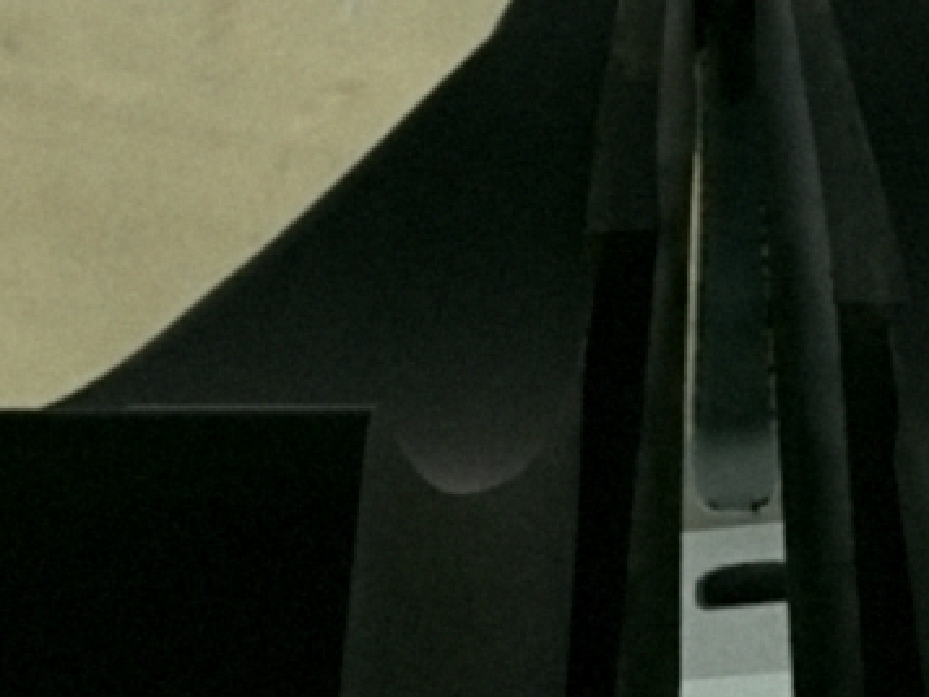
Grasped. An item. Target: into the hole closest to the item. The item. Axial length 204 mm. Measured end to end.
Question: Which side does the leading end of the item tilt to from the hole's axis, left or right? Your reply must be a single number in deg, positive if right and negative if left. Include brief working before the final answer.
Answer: Leading end at (735, 509)
50 mm back along its center line: (735, 330)
If it were straight, that would be at (559, 329)
The difference has a component of 168.4 px right
At about 11.33 px/mm, that's 168.4 / 11.33 = 14.9 mm
Its rear end leans asin(14.9 / 50) = 17° that way, so its leading end points left
Answer: -17
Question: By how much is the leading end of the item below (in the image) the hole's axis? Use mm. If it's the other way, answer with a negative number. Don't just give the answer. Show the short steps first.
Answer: Leading end at (735, 509), hole at (748, 584)
Gap along the axis ≈ 13.8 mm
Pushed straight in, it lands at (774, 549)
Its miss has a component of 31.3 px up in the image
Scale that way ≈ 9.67 px/mm
Offset = 31.3 / 9.67 = 3.2 mm
Answer: -3.2
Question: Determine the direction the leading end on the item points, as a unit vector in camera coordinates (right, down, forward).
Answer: [0.03, 0.56, 0.83]
